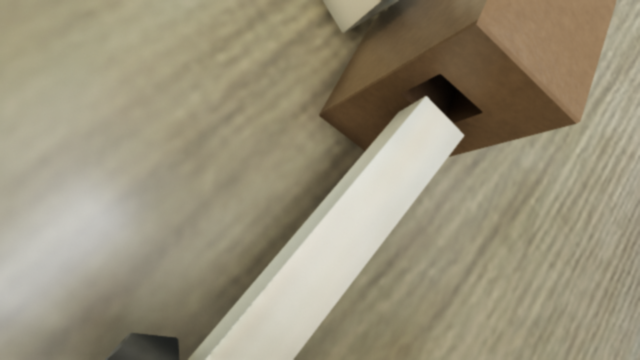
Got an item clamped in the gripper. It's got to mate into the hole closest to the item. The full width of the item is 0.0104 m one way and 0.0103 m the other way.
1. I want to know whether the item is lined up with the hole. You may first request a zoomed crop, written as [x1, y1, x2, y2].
[260, 0, 540, 280]
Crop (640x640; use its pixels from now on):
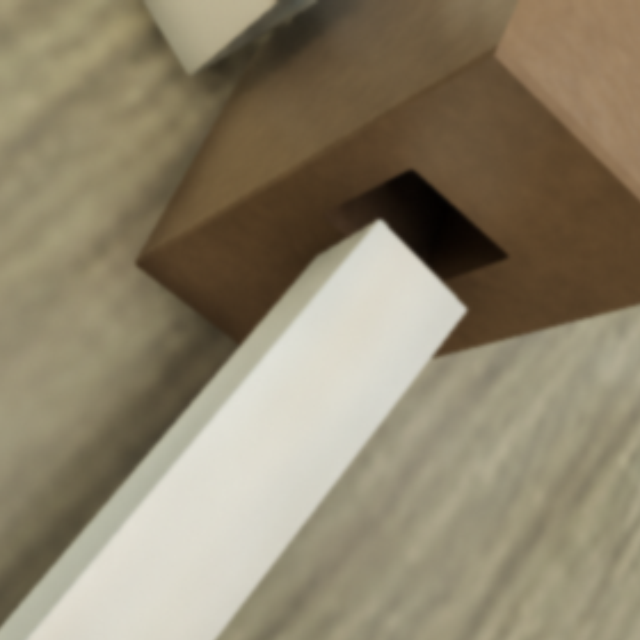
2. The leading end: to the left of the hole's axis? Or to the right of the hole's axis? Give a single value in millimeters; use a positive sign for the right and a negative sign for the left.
0
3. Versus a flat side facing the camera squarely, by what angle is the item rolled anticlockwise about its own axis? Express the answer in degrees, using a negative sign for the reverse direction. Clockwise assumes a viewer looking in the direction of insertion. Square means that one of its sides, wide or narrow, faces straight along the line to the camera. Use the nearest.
-15
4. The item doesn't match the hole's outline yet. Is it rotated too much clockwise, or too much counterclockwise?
It's rotated too much counterclockwise.
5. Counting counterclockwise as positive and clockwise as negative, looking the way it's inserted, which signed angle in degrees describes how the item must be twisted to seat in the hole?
-7°
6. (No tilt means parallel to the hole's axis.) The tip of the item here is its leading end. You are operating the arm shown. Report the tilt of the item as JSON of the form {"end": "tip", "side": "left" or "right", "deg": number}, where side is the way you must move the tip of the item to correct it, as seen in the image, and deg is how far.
{"end": "tip", "side": "left", "deg": 12}
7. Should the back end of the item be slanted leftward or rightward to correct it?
It should be slanted rightward.
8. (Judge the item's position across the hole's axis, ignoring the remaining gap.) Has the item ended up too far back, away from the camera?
Yes
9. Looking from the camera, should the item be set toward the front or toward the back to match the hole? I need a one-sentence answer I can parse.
It should be set toward the front.
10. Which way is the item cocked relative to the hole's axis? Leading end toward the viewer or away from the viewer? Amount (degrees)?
0°
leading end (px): (389, 280)
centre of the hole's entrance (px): (412, 235)
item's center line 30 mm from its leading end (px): (167, 555)
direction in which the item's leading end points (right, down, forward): [0.62, -0.72, 0.31]
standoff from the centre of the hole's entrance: 3 mm
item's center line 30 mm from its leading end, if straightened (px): (243, 602)
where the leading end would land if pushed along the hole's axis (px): (403, 250)
